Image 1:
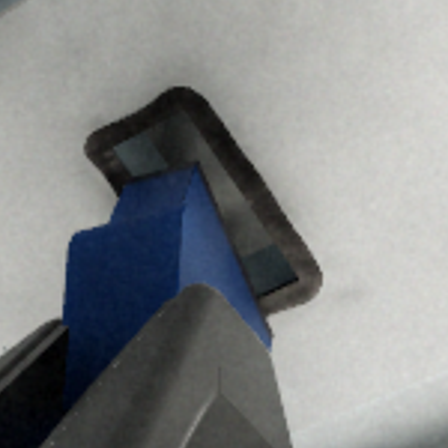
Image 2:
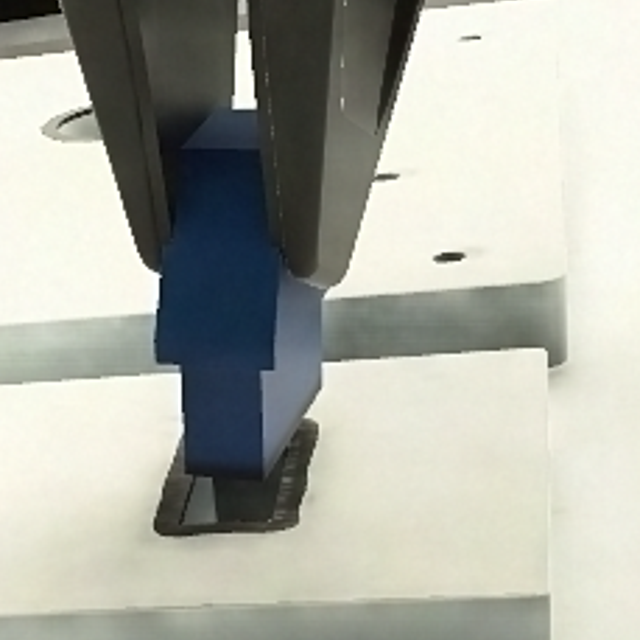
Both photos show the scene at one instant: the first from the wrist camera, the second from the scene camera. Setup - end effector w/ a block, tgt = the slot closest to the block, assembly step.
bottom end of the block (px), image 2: (256, 429)
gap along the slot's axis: 3.0 mm
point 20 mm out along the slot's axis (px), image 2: (215, 239)
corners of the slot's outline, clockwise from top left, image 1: (108, 148), (184, 108), (301, 279), (228, 313)
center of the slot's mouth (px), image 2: (238, 473)
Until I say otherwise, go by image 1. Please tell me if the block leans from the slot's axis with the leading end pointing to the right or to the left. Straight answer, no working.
right
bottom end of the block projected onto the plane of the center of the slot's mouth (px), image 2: (259, 462)
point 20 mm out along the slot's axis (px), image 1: (183, 356)
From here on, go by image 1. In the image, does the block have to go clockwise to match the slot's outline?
No.
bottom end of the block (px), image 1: (202, 259)
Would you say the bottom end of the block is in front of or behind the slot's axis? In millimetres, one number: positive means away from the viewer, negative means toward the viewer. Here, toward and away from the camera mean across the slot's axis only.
+2.6
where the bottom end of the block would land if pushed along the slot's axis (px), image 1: (205, 241)
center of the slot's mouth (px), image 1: (207, 215)
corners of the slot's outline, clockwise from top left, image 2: (206, 431), (294, 426), (273, 520), (177, 525)
